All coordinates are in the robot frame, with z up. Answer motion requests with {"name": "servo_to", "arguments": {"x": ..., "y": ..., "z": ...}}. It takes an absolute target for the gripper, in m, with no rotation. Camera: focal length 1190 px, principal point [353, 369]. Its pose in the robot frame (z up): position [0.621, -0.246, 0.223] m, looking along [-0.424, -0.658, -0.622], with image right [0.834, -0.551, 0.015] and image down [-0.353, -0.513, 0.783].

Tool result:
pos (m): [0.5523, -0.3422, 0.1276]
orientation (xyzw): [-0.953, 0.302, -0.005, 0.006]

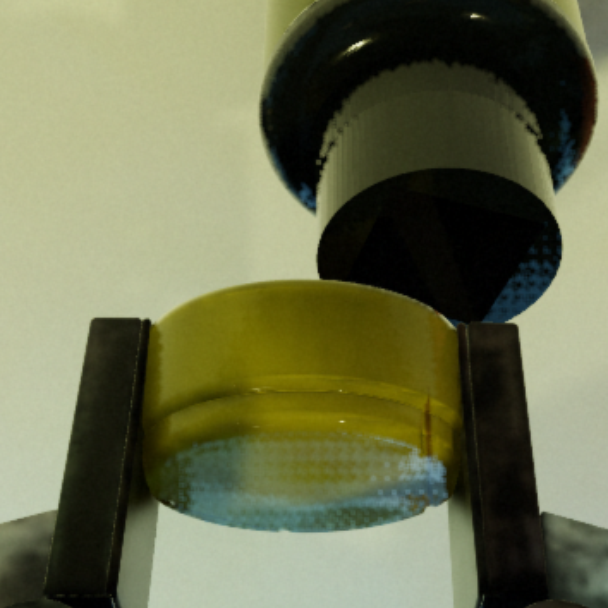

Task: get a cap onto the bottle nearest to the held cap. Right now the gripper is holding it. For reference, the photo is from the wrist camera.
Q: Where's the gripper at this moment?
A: [0.5523, -0.3422, 0.1276]
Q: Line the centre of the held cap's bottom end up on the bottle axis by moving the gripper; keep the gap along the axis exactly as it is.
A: {"name": "servo_to", "arguments": {"x": 0.5678, "y": -0.3509, "z": 0.1276}}
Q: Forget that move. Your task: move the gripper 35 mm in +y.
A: {"name": "servo_to", "arguments": {"x": 0.5523, "y": -0.3072, "z": 0.1276}}
